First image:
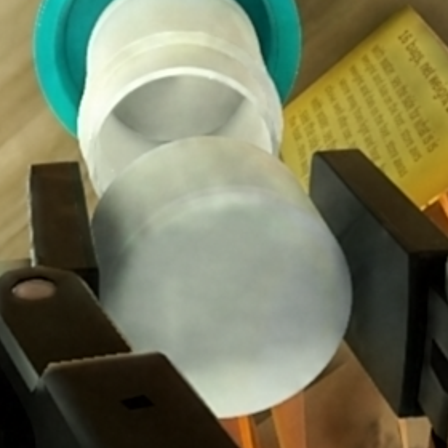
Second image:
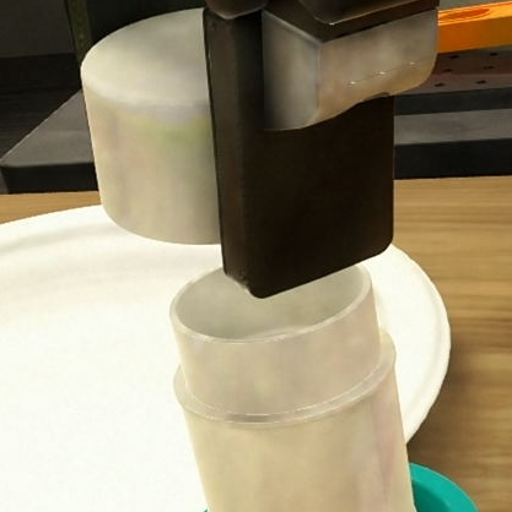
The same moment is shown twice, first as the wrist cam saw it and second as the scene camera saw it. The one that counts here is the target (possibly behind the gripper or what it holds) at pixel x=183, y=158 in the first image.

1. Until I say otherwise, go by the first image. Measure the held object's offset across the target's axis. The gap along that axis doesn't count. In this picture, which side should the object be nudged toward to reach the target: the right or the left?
It should be nudged toward the left.
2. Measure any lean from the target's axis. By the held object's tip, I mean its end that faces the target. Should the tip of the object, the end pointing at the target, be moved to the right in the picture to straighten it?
Yes
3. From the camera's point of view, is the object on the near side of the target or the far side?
The far side.
